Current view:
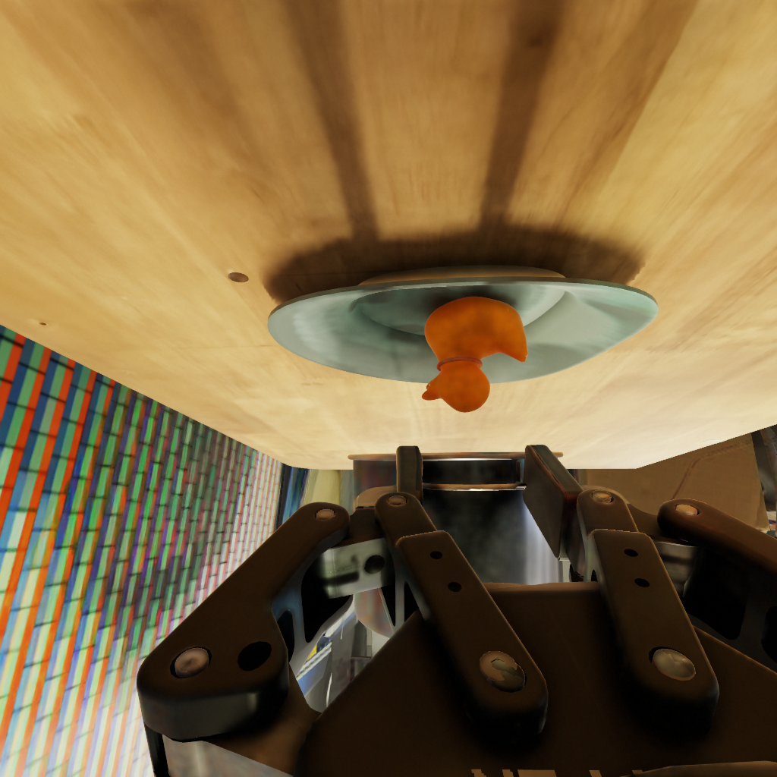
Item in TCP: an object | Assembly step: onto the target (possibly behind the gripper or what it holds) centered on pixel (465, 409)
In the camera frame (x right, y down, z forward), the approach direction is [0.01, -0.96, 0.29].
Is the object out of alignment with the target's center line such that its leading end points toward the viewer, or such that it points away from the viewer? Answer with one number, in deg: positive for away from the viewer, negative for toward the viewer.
-10
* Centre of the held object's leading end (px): [452, 452]
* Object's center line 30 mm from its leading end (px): [454, 519]
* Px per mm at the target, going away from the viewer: 0.5
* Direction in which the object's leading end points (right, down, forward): [-0.01, -0.99, 0.13]
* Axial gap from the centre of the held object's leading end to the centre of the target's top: 20.5 mm
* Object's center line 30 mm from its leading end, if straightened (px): [454, 520]
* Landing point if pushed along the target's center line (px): [450, 409]
